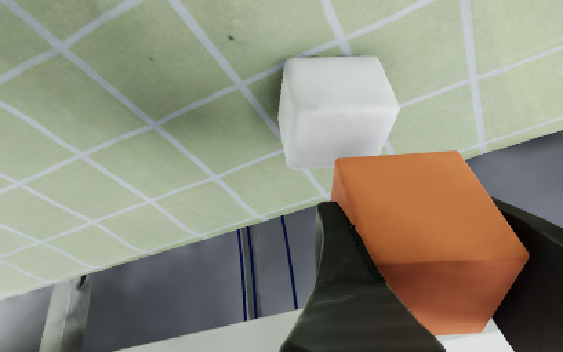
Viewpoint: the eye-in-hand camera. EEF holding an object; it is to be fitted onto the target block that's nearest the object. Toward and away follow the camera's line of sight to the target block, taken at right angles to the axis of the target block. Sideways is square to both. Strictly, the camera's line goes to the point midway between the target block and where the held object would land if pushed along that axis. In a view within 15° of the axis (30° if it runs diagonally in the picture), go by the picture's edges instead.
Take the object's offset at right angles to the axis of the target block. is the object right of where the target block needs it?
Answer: yes
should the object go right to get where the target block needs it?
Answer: no
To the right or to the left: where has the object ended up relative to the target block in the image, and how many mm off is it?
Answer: To the right, 8.8 mm
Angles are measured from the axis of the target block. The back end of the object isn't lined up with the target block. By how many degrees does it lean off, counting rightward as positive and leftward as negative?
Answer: +2.5°
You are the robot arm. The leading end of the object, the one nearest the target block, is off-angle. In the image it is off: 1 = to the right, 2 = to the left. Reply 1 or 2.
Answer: 2
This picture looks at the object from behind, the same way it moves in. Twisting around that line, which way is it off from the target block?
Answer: Counterclockwise.
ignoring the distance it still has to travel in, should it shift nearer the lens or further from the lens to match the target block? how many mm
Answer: nearer the lens, 5.0 mm
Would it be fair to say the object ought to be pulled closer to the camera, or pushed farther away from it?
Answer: pulled
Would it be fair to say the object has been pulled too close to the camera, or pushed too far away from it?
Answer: pushed
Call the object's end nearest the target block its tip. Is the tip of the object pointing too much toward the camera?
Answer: No
